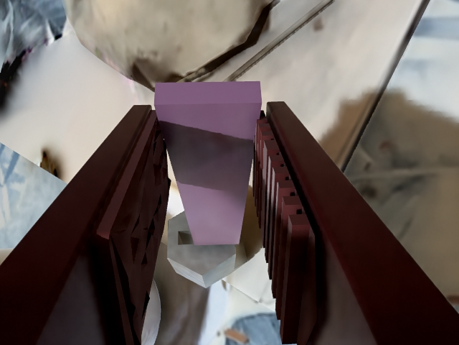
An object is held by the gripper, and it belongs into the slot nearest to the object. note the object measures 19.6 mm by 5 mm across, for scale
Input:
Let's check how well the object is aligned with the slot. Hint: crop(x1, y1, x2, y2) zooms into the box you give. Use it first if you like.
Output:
crop(170, 170, 310, 310)
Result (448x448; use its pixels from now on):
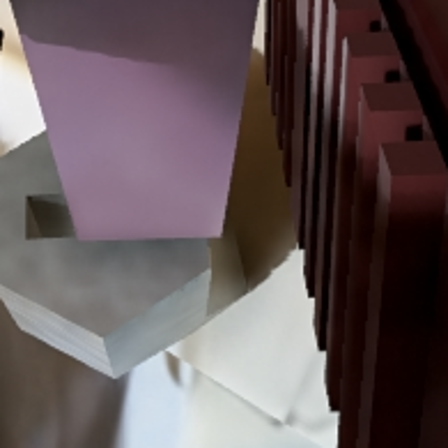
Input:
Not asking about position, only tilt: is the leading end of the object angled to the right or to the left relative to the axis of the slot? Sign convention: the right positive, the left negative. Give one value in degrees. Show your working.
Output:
Leading end at (149, 220)
50 mm back along its center line: (141, 86)
If it were straight, that would be at (140, 82)
The difference has a component of 0.5 px to the right
At about 10.14 px/mm, that's 0.5 / 10.14 = 0.0 mm
Its rear end leans asin(0.0 / 50) = 0° that way
=> 0
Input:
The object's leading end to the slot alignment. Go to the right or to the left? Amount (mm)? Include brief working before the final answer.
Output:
Leading end at (149, 220), slot at (100, 213)
Gap along the axis ≈ 3.0 mm
Pushed straight in, it lands at (149, 226)
Its miss has a component of 47.6 px to the right
Scale that way ≈ 7.12 px/mm
Offset = 47.6 / 7.12 = 6.7 mm
=> Left, 6.7 mm
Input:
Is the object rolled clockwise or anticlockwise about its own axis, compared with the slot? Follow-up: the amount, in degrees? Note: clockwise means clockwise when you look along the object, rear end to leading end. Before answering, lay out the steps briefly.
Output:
Across its leading end, its midline runs from (78, 222) to (220, 218)
Matched to the slot, that would run from (78, 224) to (220, 217)
So it's rolled about 1° clockwise
=> Clockwise, 1 degree
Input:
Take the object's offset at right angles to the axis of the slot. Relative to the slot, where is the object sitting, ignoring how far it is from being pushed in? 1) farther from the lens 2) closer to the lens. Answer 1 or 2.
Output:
2
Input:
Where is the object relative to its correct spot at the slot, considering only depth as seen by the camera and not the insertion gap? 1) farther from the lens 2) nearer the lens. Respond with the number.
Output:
2
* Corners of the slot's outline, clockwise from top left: (25, 195), (172, 187), (175, 231), (25, 239)
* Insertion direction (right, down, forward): [-0.01, 0.44, 0.90]
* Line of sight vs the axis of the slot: 16 degrees
